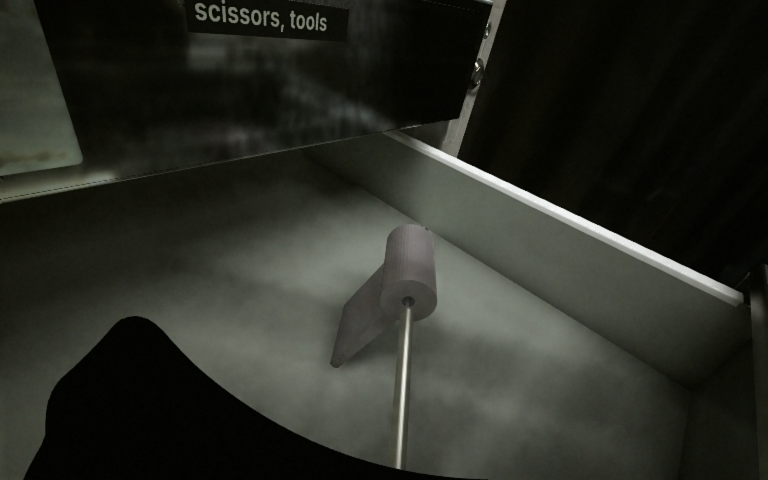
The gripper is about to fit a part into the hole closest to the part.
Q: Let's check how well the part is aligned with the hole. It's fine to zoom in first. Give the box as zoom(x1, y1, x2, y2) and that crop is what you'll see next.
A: zoom(350, 270, 460, 380)
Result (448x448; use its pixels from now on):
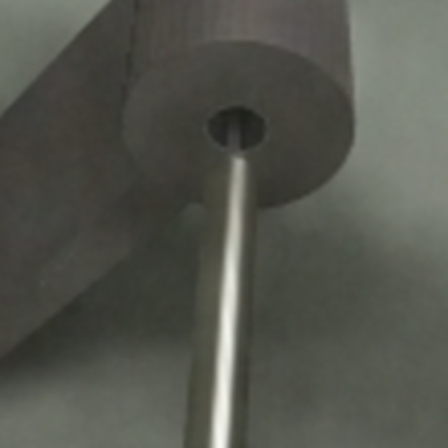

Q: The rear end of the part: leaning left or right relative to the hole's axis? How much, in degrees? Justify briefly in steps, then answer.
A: Leading end at (233, 167)
20 mm back along its center line: (222, 351)
If it were straight, that would be at (227, 349)
The difference has a component of 4.9 px left
At about 12.72 px/mm, that's 4.9 / 12.72 = 0.4 mm
Its rear end leans asin(0.4 / 20) = 1° that way, so its leading end points right
=> 1° left

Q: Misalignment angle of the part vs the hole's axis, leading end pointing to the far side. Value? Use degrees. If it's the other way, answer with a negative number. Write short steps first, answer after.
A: Leading end at (233, 167)
20 mm back along its center line: (222, 351)
If it were straight, that would be at (227, 349)
The difference has a component of 2.0 px to the far side
At about 8.26 px/mm, that's 2.0 / 8.26 = 0.2 mm
Its rear end leans asin(0.2 / 20) = 1° that way, so its leading end points to the near side
=> -1

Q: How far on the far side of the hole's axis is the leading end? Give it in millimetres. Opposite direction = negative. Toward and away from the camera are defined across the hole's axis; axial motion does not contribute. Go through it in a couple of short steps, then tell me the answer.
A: Leading end at (233, 167), hole at (237, 129)
Gap along the axis ≈ 7.0 mm
Pushed straight in, it lands at (235, 113)
Its miss has a component of 15.7 px to the near side
Scale that way ≈ 7.82 px/mm
Offset = 15.7 / 7.82 = 2.0 mm
=> -2.0
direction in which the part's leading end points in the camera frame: [0.10, -0.57, 0.82]
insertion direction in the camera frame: [0.08, -0.56, 0.83]
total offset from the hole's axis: 2.0 mm
